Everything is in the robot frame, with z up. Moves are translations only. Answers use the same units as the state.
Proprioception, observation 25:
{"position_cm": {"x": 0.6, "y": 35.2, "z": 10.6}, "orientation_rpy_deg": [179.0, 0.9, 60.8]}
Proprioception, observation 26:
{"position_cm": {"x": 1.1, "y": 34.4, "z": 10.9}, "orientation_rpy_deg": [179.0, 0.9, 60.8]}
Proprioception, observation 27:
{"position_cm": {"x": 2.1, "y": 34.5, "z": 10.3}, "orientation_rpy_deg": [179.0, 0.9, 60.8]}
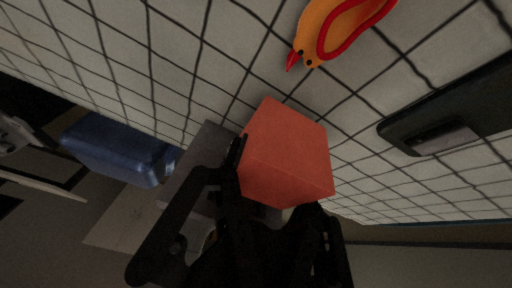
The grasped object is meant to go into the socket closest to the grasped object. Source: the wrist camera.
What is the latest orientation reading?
[179.0, 0.9, 60.8]

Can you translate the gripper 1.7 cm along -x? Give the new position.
{"x": 0.4, "y": 34.5, "z": 10.3}

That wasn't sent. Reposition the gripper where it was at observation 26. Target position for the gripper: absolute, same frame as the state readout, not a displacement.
{"x": 1.1, "y": 34.4, "z": 10.9}
